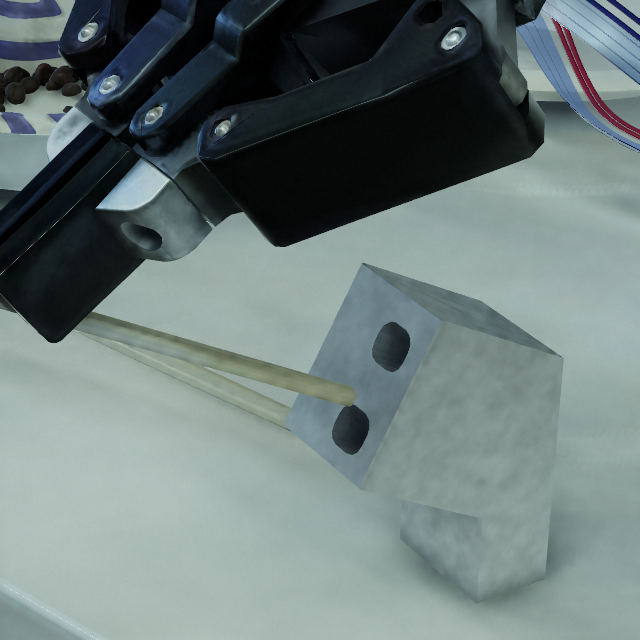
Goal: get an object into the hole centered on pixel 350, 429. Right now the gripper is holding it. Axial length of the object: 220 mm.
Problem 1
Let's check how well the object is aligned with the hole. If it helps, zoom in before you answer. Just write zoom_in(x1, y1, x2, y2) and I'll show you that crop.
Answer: zoom_in(210, 280, 430, 500)
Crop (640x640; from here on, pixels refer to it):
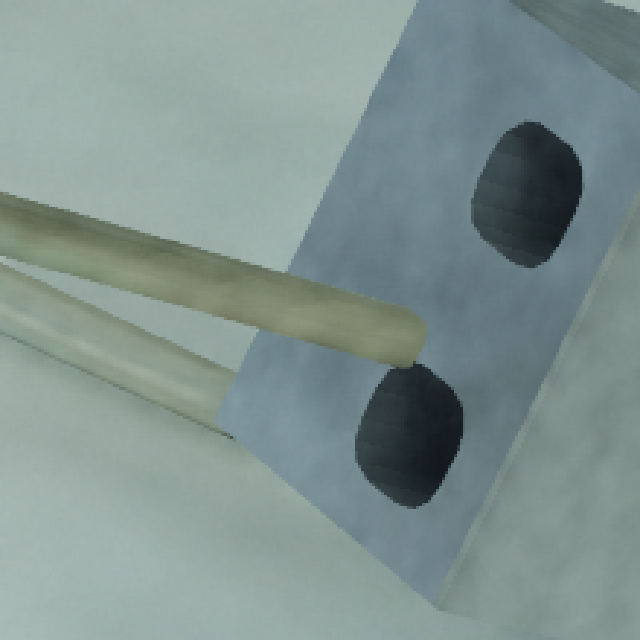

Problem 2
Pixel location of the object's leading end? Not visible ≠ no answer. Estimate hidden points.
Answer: [403, 337]

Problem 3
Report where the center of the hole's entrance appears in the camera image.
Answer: [408, 435]

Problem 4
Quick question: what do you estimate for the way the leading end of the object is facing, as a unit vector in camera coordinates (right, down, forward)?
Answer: [0.73, 0.23, 0.64]

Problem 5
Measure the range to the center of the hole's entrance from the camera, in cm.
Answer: 53.4 cm

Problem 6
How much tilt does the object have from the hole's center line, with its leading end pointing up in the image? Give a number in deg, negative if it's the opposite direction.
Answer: -0.7

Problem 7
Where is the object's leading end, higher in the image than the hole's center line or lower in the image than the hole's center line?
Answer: higher

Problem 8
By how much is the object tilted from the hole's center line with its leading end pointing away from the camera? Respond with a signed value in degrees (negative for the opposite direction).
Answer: -0.7

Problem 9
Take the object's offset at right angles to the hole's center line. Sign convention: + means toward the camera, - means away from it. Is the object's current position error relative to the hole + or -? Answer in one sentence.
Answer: The error is +.

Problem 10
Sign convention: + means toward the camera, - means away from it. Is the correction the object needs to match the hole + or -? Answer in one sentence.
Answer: The correction is -.

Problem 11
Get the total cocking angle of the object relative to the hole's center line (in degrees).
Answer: 1.0
